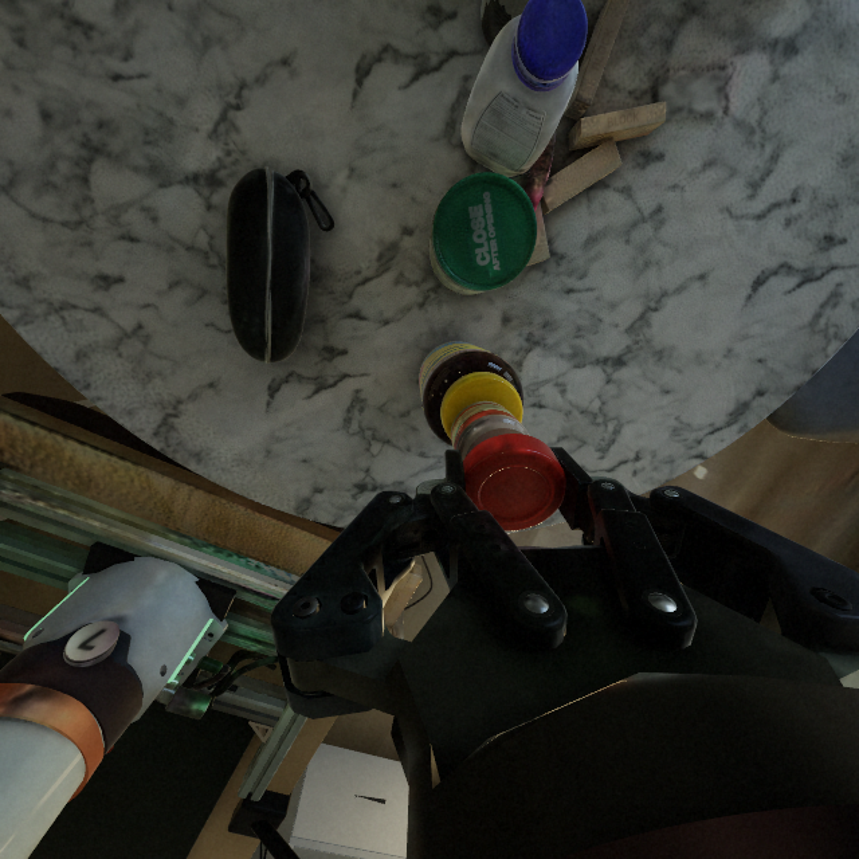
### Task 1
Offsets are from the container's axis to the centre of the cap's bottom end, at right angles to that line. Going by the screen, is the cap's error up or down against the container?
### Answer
The error is up on the screen.
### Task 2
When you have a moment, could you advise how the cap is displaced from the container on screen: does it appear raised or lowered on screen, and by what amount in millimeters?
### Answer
Raised, 8 mm
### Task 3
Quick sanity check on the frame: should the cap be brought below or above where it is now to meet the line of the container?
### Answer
Below
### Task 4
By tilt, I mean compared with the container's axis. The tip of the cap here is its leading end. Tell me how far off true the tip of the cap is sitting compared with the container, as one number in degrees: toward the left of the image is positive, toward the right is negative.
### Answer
-4°
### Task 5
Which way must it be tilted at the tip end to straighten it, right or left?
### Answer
left
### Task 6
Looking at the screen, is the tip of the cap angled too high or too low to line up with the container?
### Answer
Too high
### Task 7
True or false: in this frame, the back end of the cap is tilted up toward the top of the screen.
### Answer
False
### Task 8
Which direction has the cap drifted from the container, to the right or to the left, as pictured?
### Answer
It has drifted to the left.
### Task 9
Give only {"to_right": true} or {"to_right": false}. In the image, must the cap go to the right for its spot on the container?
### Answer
{"to_right": true}
